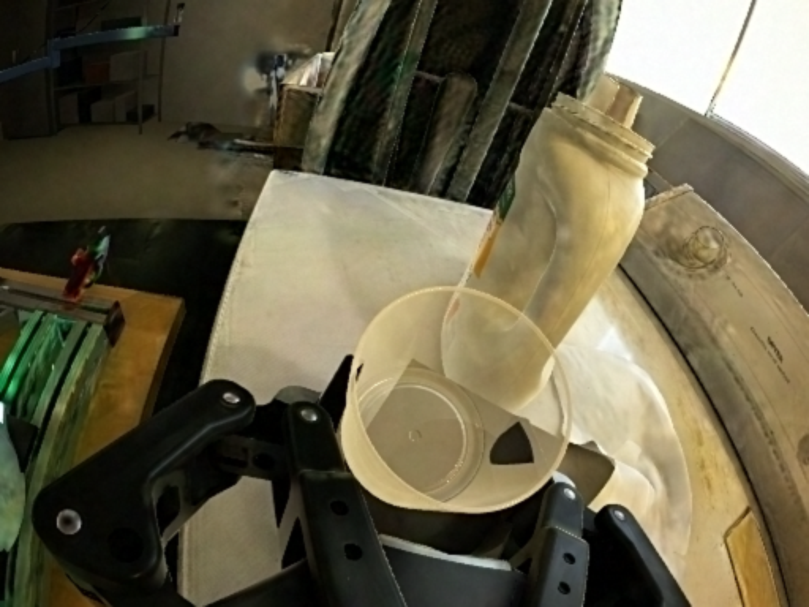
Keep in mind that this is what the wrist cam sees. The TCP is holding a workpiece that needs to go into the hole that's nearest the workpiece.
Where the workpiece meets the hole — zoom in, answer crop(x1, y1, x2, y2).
crop(140, 207, 540, 607)
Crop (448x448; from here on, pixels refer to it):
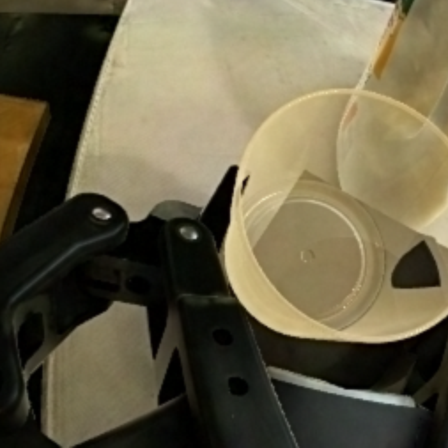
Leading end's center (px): [306, 257]
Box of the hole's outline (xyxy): [273, 237, 429, 392]
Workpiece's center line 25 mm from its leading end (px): [328, 240]
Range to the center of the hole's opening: 15.6 cm
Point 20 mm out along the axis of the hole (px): [381, 292]
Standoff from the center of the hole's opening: 8.3 mm
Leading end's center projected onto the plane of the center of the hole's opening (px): [299, 265]
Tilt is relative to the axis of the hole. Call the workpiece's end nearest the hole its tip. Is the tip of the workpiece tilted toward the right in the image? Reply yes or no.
yes
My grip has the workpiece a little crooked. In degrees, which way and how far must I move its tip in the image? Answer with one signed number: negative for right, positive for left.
1.8°
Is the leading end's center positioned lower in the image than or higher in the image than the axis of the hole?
Higher
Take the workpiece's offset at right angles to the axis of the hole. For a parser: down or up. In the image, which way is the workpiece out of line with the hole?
up
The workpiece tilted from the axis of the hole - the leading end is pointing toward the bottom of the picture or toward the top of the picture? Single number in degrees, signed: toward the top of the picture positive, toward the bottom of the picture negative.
12.6
